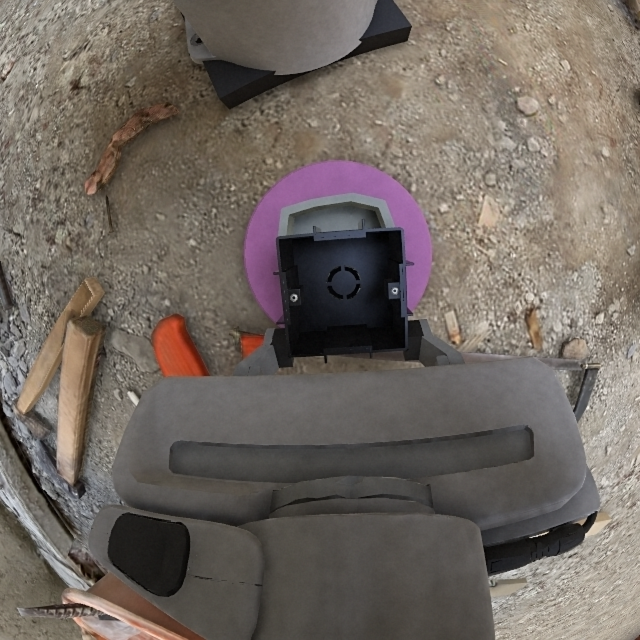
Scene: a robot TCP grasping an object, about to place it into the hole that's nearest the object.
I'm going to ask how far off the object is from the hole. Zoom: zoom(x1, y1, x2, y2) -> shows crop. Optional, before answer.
zoom(200, 110, 470, 380)
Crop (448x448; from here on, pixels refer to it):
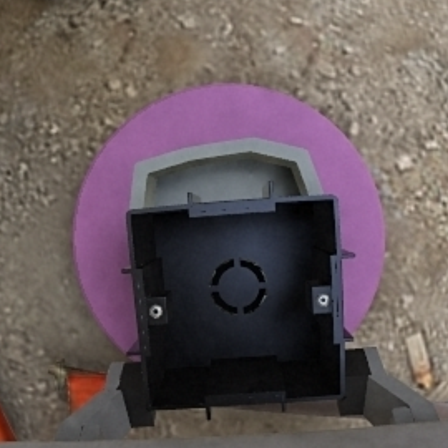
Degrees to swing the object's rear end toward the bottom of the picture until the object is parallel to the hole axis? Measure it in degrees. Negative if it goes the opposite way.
-0.4
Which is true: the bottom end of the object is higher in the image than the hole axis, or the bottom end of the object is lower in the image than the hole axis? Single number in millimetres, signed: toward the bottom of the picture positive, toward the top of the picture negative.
17
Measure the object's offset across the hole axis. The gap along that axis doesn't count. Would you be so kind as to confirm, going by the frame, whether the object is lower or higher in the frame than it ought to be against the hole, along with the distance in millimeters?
Lower, 17 mm
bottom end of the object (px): [238, 286]
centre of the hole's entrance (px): [227, 240]
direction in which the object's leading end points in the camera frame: [0.07, -0.24, 0.97]
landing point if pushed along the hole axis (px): [239, 278]
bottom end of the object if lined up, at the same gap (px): [225, 243]
